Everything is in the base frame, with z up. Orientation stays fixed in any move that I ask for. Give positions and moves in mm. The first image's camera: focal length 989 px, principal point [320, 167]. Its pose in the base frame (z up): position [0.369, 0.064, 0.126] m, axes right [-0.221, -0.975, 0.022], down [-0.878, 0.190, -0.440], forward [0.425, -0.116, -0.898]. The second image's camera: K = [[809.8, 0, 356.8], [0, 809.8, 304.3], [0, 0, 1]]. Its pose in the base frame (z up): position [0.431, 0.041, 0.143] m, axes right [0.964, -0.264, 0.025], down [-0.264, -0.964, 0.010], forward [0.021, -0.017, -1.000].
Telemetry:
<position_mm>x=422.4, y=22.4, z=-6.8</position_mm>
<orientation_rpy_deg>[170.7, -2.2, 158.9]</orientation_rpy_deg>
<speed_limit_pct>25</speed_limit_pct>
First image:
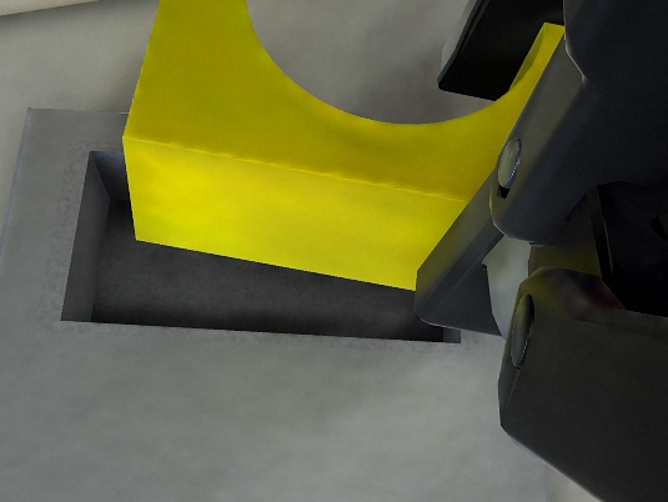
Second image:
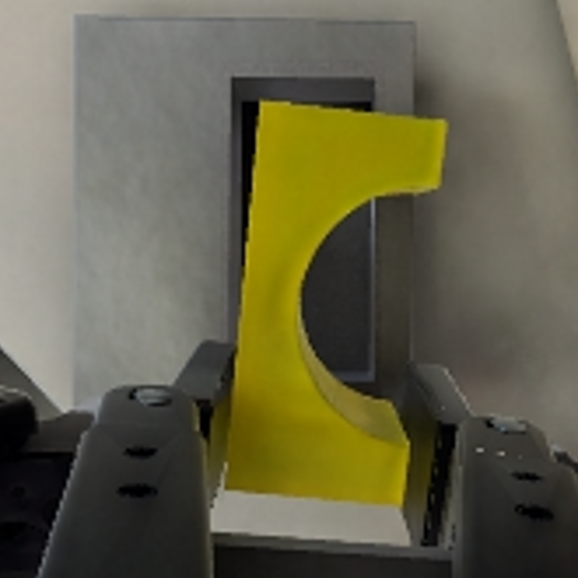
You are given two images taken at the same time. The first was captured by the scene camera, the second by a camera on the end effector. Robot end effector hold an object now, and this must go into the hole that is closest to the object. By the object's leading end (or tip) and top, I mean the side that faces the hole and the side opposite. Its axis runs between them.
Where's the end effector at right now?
x=422.4, y=22.4, z=-6.8
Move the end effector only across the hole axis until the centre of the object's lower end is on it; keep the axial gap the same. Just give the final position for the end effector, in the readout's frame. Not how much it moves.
x=420.2, y=36.0, z=-6.8
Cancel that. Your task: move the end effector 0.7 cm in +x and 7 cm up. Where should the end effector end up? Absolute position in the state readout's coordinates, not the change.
x=429.4, y=22.4, z=63.2
